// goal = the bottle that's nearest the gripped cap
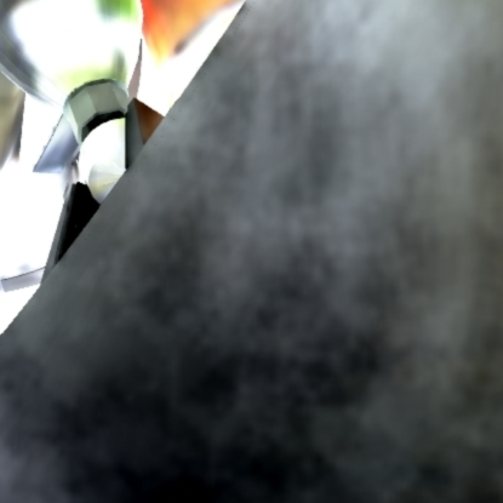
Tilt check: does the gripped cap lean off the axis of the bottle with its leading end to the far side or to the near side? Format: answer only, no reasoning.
Far side

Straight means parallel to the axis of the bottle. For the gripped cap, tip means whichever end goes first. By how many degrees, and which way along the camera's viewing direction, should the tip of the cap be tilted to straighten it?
22° toward the camera
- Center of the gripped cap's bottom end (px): [118, 151]
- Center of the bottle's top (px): [107, 129]
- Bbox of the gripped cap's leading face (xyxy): [78, 116, 156, 184]
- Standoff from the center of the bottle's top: 10.8 mm
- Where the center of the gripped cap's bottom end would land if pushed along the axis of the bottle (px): [108, 128]
